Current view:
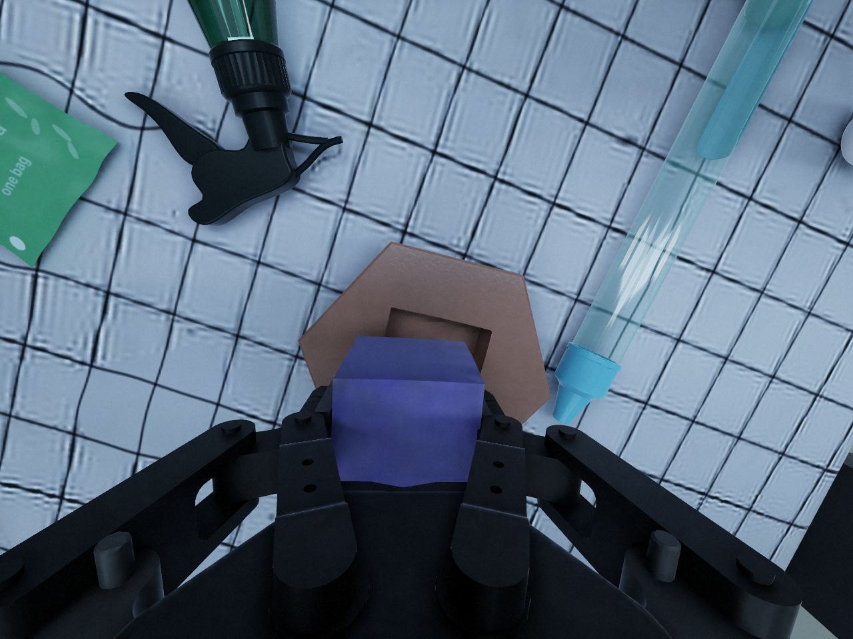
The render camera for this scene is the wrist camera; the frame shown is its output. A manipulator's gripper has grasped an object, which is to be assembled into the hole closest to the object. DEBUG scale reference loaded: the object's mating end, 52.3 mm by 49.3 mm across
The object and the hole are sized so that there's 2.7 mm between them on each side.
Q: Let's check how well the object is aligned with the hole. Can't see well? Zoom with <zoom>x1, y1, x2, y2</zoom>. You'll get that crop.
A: <zoom>250, 220, 580, 550</zoom>
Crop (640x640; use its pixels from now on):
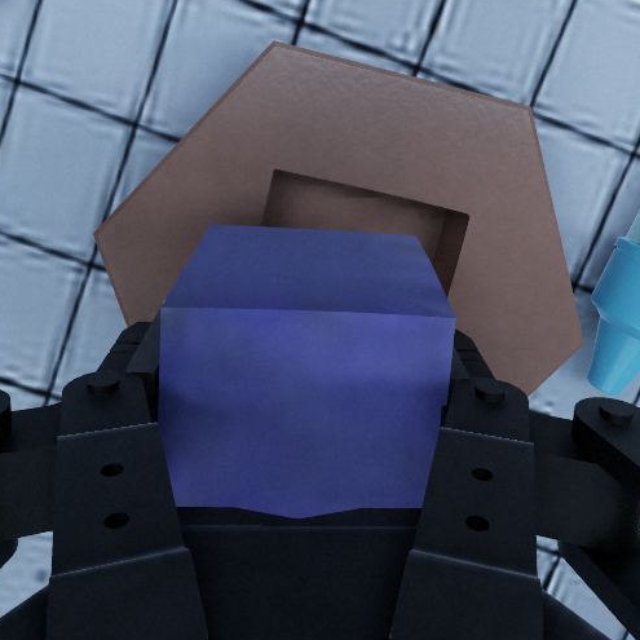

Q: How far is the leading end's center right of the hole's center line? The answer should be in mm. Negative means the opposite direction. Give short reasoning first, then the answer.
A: Leading end at [307, 330], hole at [347, 291]
Gap along the axis ≈ 21.4 mm
Pushed straight in, it lands at [307, 300]
Its miss has a component of 41.6 px left
Scale that way ≈ 3.65 px/mm
Offset = 41.6 / 3.65 = 11.4 mm
=> -11.4

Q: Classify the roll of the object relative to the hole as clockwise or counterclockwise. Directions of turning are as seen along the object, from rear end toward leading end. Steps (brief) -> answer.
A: Across its leading end, its midline runs from [206, 325] to [406, 334]
Matched to the hole, that would run from [208, 309] to [403, 350]
So it's rolled about 10° counterclockwise
=> Counterclockwise

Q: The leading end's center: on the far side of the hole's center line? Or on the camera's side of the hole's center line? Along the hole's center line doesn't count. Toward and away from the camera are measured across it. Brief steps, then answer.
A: Leading end at [307, 330], hole at [347, 291]
Gap along the axis ≈ 21.4 mm
Pushed straight in, it lands at [307, 300]
Its miss has a component of 4.6 px away from the camera
Scale that way ≈ 3.48 px/mm
Offset = 4.6 / 3.48 = 1.3 mm
=> Far side

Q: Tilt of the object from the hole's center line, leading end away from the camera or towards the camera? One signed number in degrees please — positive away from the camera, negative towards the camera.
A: -2

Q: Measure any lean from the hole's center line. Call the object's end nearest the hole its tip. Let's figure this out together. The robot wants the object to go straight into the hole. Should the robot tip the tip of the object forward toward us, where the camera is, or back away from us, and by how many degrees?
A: Back away from us, 2 degrees.
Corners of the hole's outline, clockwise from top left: [274, 166], [471, 213], [416, 405], [226, 366]
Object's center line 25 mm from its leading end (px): [308, 380]
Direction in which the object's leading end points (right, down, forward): [-0.06, -0.22, 0.97]
